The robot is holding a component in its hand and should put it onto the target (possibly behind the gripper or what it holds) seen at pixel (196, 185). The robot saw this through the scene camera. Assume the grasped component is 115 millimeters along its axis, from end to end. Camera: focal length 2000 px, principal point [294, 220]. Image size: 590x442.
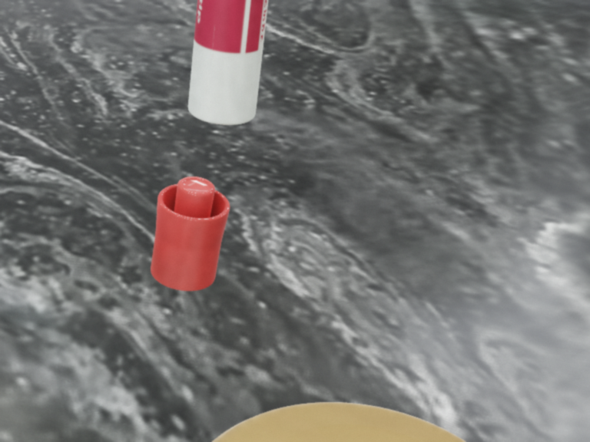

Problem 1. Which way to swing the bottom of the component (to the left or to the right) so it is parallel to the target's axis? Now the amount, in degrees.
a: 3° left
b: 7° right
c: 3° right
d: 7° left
a

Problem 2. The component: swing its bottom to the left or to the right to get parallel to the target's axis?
Left

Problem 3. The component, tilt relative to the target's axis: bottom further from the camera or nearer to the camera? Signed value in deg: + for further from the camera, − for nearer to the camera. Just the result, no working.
-6

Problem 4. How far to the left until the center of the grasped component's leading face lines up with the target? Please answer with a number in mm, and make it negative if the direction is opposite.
+3.4

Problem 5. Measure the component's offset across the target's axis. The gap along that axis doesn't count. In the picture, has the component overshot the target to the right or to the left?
It has overshot to the right.

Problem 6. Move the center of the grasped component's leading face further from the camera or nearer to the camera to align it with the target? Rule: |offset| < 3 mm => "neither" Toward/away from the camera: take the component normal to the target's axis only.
neither

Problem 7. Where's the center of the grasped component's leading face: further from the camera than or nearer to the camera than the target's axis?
Nearer
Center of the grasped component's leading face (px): [221, 113]
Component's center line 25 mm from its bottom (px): [231, 18]
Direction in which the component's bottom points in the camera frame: [-0.11, 0.90, 0.41]
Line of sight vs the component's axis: 68°
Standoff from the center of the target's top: 22.1 mm
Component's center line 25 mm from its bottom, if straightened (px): [236, 22]
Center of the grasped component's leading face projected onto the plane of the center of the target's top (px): [209, 189]
